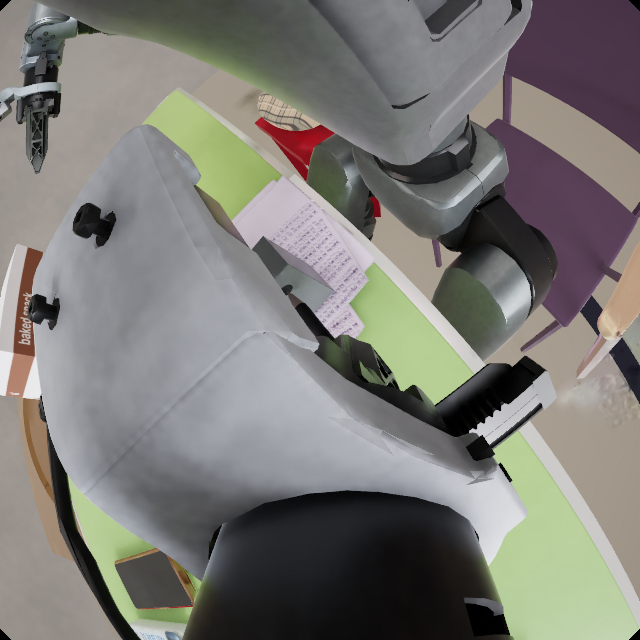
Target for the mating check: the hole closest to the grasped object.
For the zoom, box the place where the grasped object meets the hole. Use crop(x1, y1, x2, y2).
crop(240, 250, 340, 350)
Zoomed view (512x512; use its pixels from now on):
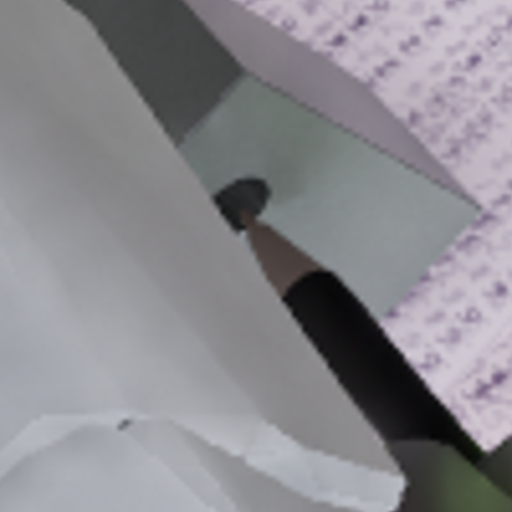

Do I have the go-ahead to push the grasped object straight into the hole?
No. Swing the grasped object's tail end 6 degrees away from the camera, pivoting on its leading end. Then guide it straight in.

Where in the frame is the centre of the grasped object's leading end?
(241, 212)

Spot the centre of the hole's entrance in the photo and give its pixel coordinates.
(235, 208)

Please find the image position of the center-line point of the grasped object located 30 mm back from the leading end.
(376, 378)

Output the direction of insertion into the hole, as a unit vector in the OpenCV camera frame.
[-0.57, -0.68, 0.45]

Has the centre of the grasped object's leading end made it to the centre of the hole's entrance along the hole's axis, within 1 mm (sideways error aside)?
yes

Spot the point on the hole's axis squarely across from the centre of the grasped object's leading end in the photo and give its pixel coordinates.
(238, 212)

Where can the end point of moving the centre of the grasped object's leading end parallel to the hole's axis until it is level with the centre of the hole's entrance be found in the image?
(238, 208)
